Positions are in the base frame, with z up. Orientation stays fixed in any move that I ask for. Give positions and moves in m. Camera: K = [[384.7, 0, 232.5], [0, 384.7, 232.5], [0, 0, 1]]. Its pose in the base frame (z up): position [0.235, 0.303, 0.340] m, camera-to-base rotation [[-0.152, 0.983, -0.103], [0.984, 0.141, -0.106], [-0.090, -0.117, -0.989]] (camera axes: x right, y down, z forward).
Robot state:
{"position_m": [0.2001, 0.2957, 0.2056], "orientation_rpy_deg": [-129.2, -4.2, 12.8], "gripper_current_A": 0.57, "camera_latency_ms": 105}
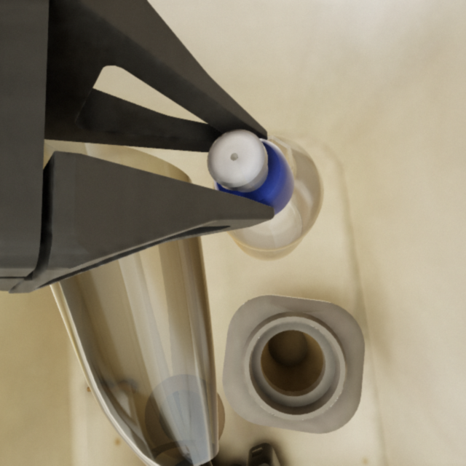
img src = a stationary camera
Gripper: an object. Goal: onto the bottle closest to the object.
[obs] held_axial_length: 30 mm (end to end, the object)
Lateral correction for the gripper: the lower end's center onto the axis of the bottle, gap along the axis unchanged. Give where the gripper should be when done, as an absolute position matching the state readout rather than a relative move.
[0.1896, 0.2972, 0.2056]
